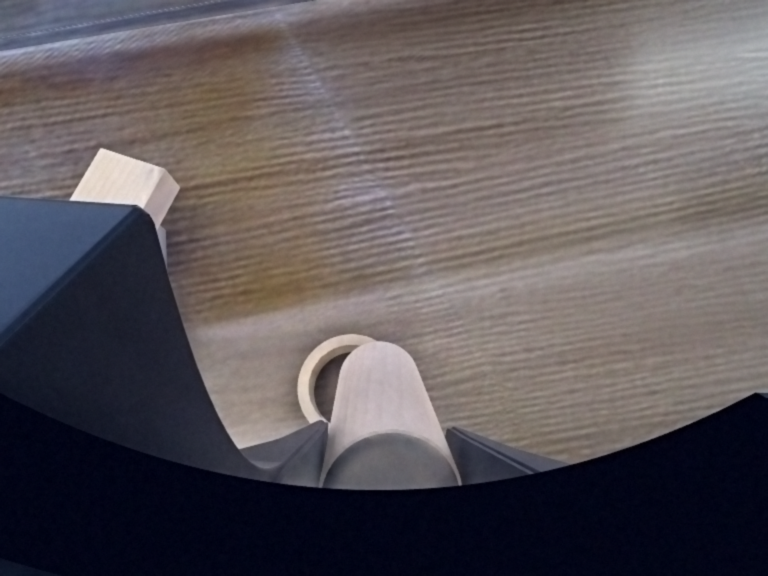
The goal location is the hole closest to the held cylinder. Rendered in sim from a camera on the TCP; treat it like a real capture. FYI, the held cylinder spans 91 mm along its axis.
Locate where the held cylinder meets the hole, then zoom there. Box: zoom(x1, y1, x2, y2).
zoom(150, 190, 520, 560)
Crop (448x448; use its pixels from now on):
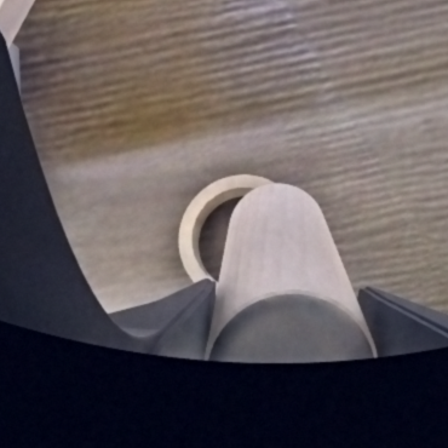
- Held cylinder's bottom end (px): (277, 231)
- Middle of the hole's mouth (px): (242, 236)
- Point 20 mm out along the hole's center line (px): (237, 227)
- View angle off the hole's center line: 9°

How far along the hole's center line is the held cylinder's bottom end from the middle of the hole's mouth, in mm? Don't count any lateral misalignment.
Unclear when looking along the axis: roughly 3 to 26 mm. A look from the side would help.
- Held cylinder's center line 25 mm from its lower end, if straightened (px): (275, 218)
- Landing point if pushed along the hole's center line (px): (277, 234)

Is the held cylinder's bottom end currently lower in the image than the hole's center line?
No

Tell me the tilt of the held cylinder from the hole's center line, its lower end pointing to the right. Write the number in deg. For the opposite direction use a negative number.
-3

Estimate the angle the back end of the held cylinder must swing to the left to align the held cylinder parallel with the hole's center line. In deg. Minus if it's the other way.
3

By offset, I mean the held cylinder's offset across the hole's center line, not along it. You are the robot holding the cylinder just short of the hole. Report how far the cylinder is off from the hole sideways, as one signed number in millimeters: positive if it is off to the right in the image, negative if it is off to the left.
+12 mm

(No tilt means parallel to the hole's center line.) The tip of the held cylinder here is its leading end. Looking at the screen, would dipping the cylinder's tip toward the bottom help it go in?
Yes

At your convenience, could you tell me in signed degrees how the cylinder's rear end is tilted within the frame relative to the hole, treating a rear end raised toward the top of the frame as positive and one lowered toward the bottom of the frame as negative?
-23°
